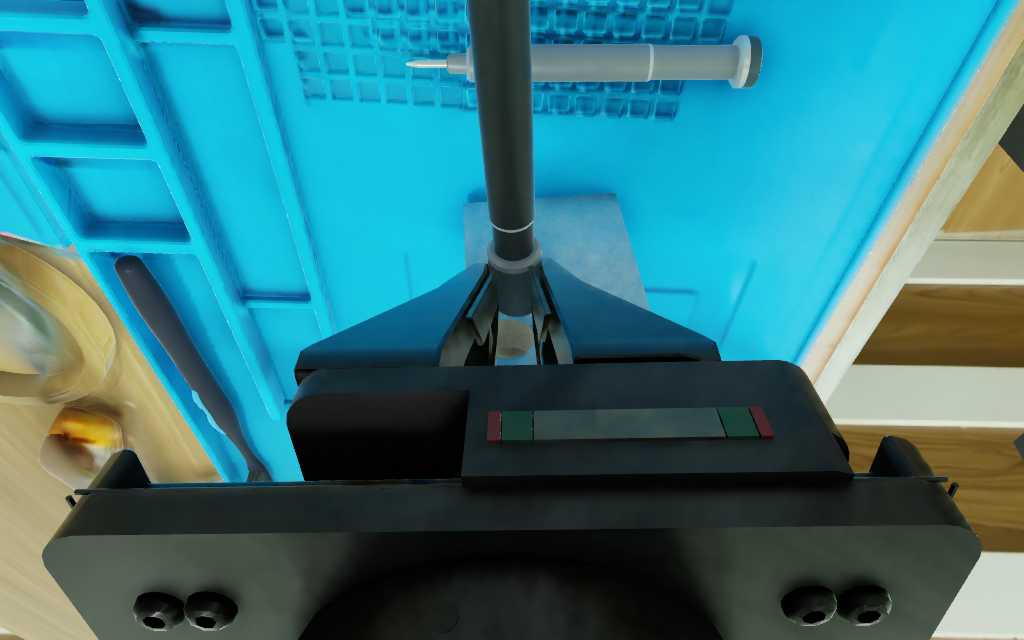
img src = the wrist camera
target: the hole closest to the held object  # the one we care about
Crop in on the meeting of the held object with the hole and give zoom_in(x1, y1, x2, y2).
zoom_in(330, 120, 630, 420)
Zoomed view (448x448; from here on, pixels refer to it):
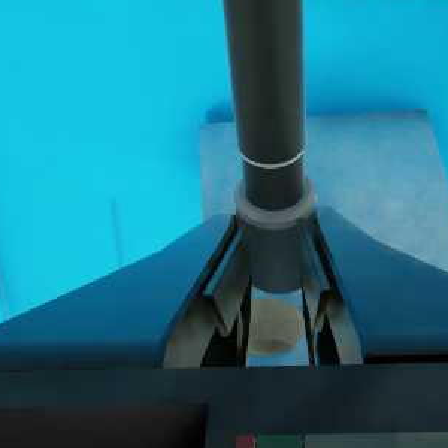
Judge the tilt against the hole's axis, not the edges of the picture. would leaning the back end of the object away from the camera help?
yes
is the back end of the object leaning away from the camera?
no
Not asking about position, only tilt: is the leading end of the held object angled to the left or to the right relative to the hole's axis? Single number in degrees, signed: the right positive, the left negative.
1
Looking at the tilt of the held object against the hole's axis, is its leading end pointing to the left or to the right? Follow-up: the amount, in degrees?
right, 1°
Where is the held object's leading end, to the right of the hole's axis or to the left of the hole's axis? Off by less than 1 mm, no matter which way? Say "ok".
right
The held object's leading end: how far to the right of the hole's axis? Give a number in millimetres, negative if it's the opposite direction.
2.8
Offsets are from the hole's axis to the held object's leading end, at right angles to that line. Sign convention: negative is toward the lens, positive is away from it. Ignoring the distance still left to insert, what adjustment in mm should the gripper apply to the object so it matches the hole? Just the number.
2.1
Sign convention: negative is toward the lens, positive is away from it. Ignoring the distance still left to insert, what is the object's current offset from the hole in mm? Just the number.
-2.1
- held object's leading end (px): [279, 267]
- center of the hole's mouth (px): [266, 326]
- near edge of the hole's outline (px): [267, 356]
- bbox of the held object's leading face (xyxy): [242, 238, 317, 297]
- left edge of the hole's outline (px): [228, 327]
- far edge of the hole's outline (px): [265, 297]
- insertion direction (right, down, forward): [0.03, 0.67, 0.75]
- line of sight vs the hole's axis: 40°
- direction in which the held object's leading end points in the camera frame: [0.05, 0.60, 0.80]
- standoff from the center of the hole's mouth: 18.2 mm
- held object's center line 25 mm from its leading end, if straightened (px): [275, 155]
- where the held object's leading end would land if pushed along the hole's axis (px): [282, 334]
